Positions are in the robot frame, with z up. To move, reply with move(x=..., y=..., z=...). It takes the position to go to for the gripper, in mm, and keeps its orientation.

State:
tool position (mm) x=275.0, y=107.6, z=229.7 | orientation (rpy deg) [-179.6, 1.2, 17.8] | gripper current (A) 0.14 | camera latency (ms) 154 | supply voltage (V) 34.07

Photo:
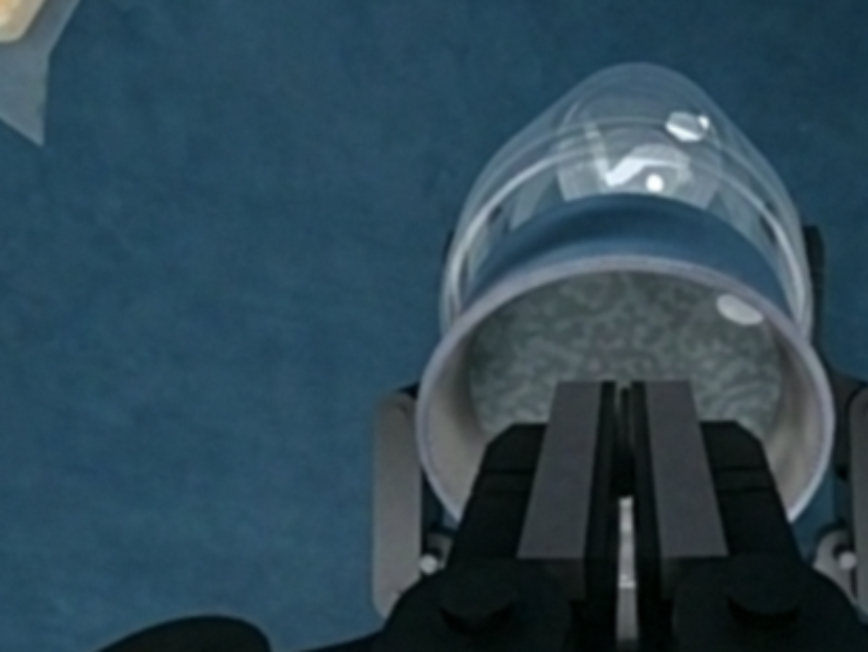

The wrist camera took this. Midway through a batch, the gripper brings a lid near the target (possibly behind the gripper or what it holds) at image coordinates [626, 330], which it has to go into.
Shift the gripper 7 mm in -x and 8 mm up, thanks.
move(x=268.0, y=107.6, z=237.7)
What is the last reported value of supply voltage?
34.07 V
